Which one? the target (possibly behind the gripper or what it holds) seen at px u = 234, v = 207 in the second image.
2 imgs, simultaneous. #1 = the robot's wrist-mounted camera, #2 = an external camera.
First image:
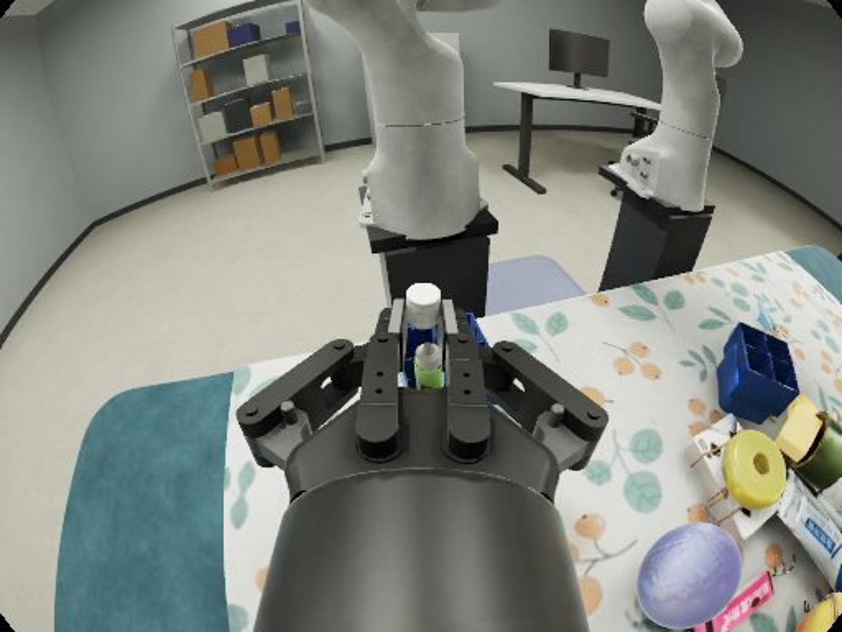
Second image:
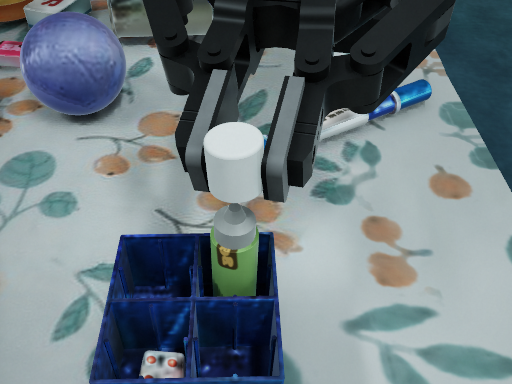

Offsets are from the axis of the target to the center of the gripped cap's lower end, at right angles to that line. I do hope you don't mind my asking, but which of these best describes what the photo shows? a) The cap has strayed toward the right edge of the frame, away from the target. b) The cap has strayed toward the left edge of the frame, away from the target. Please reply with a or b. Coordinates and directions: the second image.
a

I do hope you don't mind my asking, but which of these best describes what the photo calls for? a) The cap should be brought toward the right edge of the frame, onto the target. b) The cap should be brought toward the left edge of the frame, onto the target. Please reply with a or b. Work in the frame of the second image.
b

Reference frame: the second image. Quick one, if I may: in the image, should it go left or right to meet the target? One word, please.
left

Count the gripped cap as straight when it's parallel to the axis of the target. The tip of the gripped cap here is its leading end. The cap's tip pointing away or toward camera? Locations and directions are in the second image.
toward

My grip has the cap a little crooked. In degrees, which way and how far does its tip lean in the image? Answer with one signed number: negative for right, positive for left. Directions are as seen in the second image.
-3.6°

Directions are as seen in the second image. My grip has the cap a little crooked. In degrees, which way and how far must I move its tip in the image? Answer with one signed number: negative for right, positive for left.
3.6°

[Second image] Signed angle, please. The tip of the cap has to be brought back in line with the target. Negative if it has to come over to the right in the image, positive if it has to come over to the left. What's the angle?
3.6°

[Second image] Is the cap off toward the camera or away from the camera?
toward the camera

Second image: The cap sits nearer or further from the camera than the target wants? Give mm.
Nearer, 5.3 mm.

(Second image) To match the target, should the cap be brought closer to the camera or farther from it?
Farther
